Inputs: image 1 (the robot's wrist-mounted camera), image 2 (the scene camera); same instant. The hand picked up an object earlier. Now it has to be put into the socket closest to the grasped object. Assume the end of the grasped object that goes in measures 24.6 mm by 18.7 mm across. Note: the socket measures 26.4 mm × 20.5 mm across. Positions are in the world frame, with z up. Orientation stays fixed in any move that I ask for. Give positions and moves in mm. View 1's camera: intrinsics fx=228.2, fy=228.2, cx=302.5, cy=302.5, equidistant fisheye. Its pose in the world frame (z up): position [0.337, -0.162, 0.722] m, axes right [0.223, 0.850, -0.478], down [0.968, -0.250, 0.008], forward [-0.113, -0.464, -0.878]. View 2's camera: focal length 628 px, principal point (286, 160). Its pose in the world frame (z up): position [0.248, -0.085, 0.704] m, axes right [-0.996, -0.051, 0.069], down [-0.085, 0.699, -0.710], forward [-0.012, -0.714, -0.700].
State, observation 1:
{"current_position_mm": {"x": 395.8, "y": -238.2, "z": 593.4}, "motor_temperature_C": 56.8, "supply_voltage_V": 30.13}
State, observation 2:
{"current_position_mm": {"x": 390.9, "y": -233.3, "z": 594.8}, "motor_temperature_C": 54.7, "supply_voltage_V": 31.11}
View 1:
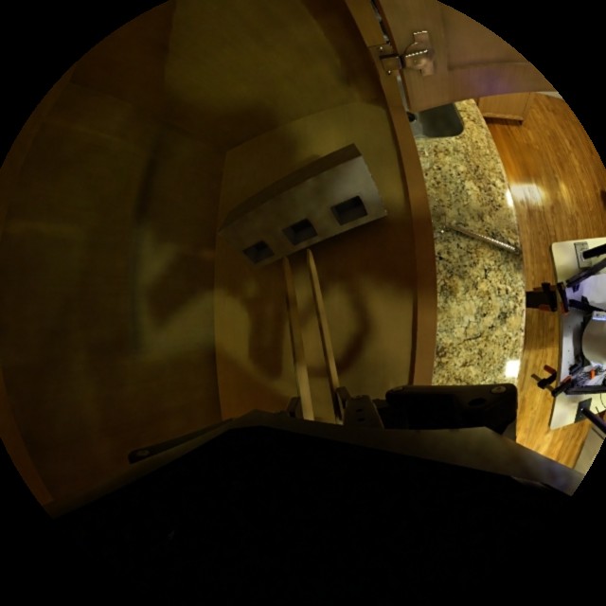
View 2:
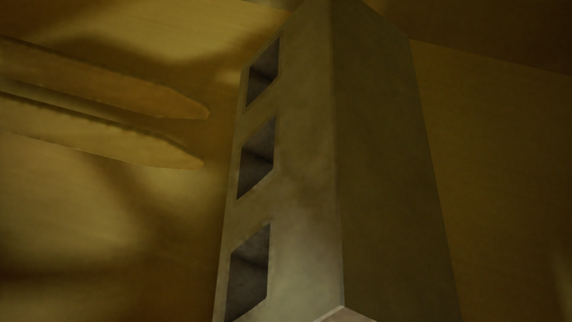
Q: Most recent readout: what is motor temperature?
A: 54.7 C
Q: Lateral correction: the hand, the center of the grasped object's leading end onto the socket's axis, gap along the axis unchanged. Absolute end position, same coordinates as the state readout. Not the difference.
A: {"x": 384.8, "y": -225.2, "z": 603.1}
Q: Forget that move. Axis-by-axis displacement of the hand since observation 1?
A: {"x": -4.9, "y": 4.9, "z": 1.4}
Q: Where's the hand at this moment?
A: {"x": 390.9, "y": -233.3, "z": 594.8}
